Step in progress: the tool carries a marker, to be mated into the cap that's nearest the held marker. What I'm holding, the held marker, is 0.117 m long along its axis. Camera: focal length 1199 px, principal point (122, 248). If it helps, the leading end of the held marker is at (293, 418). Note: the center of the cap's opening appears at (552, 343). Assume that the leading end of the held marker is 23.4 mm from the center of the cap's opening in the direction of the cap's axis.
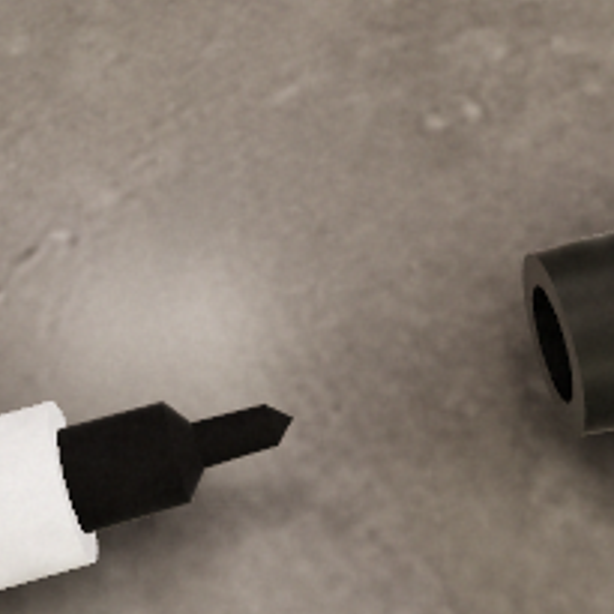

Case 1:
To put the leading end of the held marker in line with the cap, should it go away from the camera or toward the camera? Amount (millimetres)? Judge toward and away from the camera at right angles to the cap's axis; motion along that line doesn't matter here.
2 mm toward
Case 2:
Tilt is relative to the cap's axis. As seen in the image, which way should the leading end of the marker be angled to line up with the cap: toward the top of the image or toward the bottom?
bottom
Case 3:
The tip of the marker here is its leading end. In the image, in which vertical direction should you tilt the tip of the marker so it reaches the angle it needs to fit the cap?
Down
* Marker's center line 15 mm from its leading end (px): (135, 463)
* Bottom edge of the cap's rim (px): (568, 403)
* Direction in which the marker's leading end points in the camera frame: [0.96, -0.28, -0.06]
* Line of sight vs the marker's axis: 88°
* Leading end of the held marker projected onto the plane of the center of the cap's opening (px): (552, 361)
